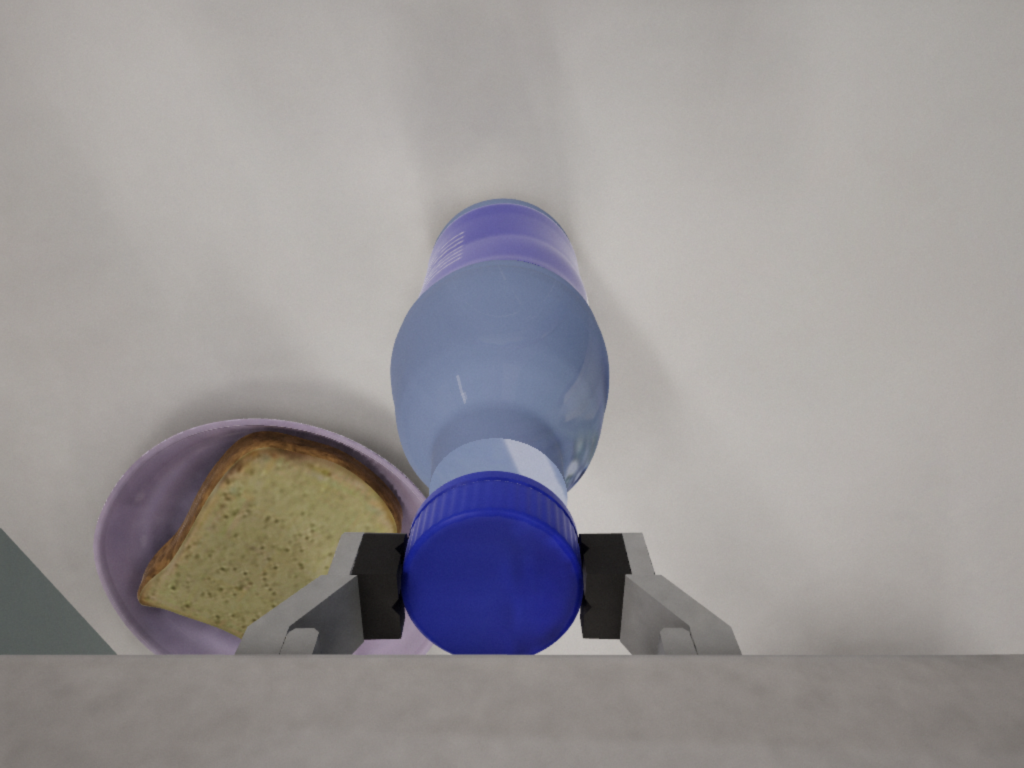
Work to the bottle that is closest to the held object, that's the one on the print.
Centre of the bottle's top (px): [498, 498]
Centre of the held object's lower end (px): [493, 546]
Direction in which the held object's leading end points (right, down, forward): [0.00, -0.32, 0.95]
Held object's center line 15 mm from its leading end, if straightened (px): [492, 589]
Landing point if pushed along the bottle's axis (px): [494, 520]
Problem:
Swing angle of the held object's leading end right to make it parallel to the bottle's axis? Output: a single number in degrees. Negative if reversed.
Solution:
-1
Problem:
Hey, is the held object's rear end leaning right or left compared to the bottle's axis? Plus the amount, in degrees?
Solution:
Left, 1 deg
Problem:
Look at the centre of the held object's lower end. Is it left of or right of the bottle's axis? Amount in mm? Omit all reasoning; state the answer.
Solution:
Left, 1.1 mm
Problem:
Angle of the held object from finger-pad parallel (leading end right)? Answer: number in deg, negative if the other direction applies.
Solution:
1
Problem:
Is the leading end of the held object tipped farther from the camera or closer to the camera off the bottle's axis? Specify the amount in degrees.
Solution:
Farther, 6 deg
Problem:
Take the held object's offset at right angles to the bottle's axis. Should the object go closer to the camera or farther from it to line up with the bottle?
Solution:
Closer
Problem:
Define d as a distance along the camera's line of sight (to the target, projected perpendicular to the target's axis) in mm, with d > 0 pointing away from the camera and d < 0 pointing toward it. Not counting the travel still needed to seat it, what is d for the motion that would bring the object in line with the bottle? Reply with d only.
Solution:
-6.6
